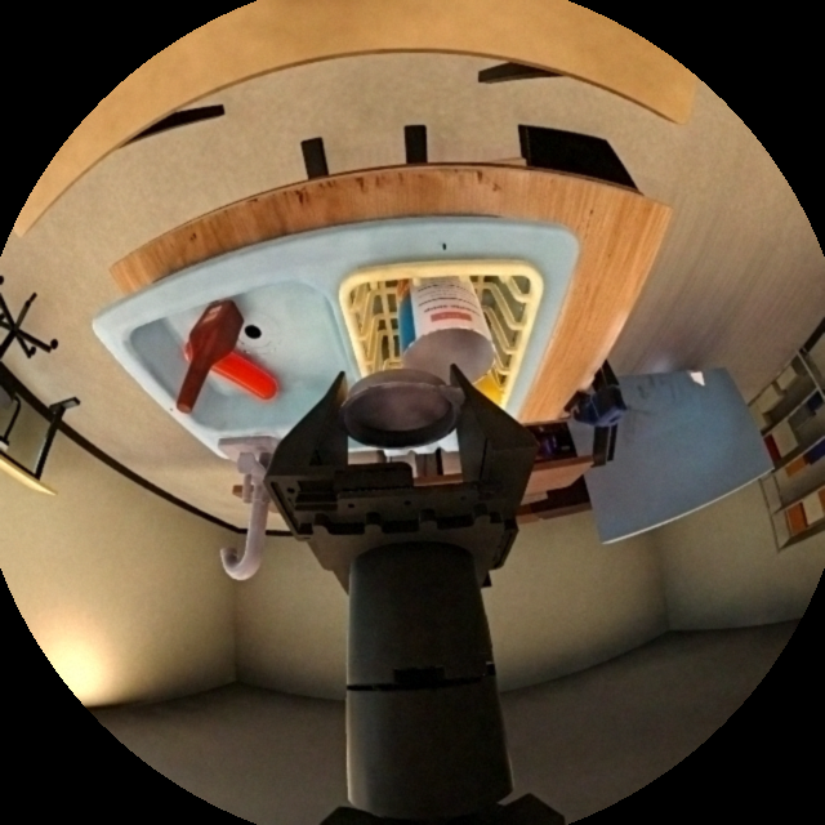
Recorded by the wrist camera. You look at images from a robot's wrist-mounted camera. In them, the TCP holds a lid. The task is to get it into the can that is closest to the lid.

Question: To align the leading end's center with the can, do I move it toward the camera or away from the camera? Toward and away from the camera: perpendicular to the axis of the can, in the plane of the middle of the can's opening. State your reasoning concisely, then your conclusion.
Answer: Leading end at (399, 403), can at (449, 362)
Gap along the axis ≈ 33.3 mm
Pushed straight in, it lands at (397, 359)
Its miss has a component of 9.1 px toward the camera
Scale that way ≈ 1.07 px/mm
Offset = 9.1 / 1.07 = 8.5 mm
So: away

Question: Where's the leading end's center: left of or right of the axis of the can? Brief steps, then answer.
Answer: Leading end at (399, 403), can at (449, 362)
Gap along the axis ≈ 33.3 mm
Pushed straight in, it lands at (397, 359)
Its miss has a component of 51.3 px left
Scale that way ≈ 1.59 px/mm
Offset = 51.3 / 1.59 = 32.3 mm
So: left
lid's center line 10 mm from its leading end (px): (400, 418)
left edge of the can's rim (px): (402, 368)
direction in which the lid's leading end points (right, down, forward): [-0.06, -0.83, 0.55]
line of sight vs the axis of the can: 49°
